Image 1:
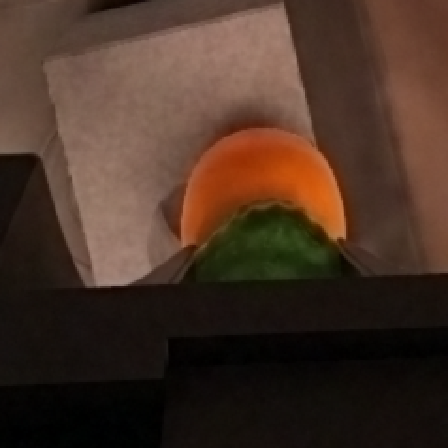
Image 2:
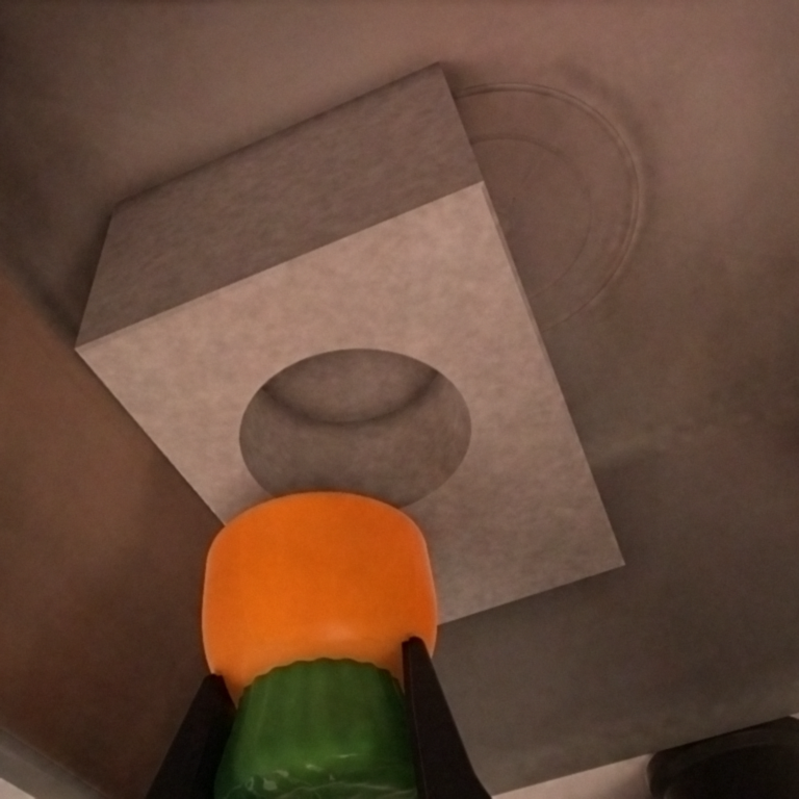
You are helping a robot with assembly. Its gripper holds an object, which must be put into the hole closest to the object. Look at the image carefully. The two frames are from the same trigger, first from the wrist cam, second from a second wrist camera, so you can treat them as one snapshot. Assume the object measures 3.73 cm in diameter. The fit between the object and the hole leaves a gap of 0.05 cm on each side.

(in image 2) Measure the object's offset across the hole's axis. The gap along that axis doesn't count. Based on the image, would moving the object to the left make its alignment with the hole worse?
Yes
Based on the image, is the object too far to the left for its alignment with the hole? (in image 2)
Yes
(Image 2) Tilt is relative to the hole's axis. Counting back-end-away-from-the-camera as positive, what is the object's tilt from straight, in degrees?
3.9 degrees
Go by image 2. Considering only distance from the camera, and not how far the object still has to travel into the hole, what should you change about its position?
Move it closer to the camera
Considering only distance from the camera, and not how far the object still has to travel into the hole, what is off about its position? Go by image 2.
It is too far from the camera
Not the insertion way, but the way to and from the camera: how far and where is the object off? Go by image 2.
17.4 mm too far from the camera
